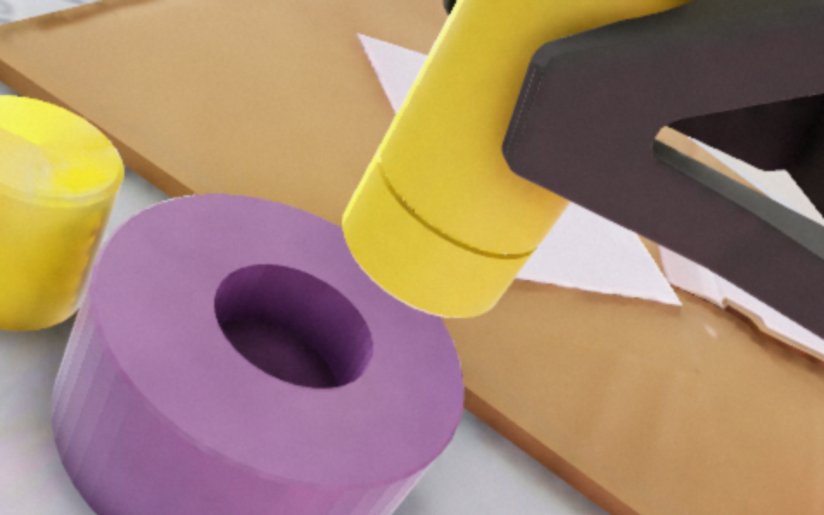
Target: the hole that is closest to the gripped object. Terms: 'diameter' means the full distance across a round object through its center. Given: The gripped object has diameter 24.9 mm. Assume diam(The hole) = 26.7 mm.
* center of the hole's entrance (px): [297, 323]
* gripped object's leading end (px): [421, 256]
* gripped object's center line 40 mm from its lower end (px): [578, 9]
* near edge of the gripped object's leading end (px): [397, 303]
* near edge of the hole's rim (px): [263, 372]
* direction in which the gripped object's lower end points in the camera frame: [-0.48, 0.64, 0.60]
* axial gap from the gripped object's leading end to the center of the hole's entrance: 24.7 mm
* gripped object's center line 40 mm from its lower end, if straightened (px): [581, 9]

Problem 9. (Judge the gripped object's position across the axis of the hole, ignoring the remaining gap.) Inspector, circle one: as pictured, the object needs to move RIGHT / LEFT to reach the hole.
Left

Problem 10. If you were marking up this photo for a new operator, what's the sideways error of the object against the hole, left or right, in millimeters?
Right, 10.8 mm

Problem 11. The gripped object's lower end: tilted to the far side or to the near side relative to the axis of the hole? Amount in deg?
far side, 1 degree

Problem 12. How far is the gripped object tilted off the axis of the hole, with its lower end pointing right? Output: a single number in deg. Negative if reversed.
0

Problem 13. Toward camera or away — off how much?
2.4 mm toward the camera.

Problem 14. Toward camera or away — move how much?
2.4 mm away from the camera.
